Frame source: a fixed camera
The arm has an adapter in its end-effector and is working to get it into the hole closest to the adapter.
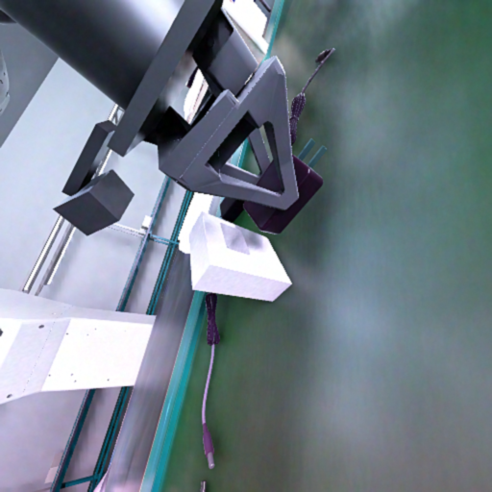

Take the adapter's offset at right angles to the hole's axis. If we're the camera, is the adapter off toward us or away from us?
away from us
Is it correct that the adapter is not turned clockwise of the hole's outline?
Yes
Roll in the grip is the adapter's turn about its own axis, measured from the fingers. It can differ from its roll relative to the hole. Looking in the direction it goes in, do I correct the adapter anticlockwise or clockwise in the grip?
clockwise
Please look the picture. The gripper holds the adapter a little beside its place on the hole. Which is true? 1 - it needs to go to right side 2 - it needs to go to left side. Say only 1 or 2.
2
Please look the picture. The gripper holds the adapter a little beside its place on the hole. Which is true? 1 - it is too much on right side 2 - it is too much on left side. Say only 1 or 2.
1
